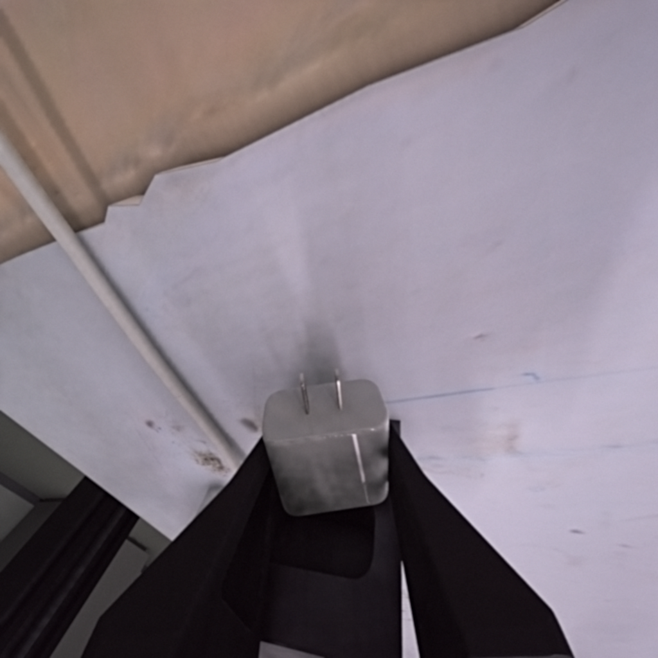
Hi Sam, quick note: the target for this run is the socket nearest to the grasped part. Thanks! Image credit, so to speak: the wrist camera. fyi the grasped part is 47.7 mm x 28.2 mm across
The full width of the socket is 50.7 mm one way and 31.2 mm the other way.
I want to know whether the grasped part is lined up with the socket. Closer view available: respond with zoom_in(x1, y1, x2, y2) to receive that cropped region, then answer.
zoom_in(90, 298, 450, 658)
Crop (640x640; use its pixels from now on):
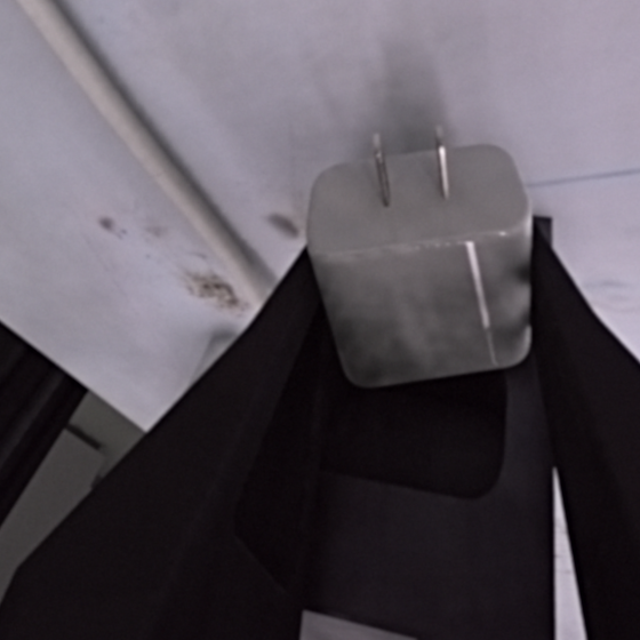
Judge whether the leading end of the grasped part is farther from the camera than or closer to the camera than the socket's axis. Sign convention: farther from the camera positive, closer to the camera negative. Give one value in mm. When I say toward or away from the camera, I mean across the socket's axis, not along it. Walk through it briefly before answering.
Leading end at (434, 328), socket at (399, 404)
Gap along the axis ≈ 2.9 mm
Pushed straight in, it lands at (435, 334)
Its miss has a component of 60.7 px farther from the camera
Scale that way ≈ 4.07 px/mm
Offset = 60.7 / 4.07 = 14.9 mm
=> 14.9
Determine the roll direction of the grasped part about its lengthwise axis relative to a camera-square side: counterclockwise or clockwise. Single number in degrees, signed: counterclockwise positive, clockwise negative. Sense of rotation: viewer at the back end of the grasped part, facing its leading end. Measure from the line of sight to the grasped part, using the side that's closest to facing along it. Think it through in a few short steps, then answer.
Across its leading end, its midline runs from (345, 341) to (521, 315)
Square to the camera, that would run from (345, 342) to (521, 314)
So it's rolled about 1° clockwise
=> -1
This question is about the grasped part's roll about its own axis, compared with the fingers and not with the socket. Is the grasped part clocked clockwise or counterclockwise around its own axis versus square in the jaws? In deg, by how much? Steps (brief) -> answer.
Across its leading end, its midline runs from (345, 341) to (521, 315)
Square in the fingers, that would run from (346, 332) to (523, 323)
So it's rolled about 6° counterclockwise
=> counterclockwise, 6 degrees
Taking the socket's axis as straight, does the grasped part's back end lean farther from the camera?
yes
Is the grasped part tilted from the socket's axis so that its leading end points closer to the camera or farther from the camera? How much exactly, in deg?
closer, 4 degrees
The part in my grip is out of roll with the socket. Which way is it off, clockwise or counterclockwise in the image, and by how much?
Counterclockwise, by 17°.
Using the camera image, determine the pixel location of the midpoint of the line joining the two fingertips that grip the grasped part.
(425, 240)
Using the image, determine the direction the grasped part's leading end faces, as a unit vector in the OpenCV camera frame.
[0.09, 0.86, 0.50]
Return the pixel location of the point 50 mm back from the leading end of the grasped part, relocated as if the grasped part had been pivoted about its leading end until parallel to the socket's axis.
(418, 199)
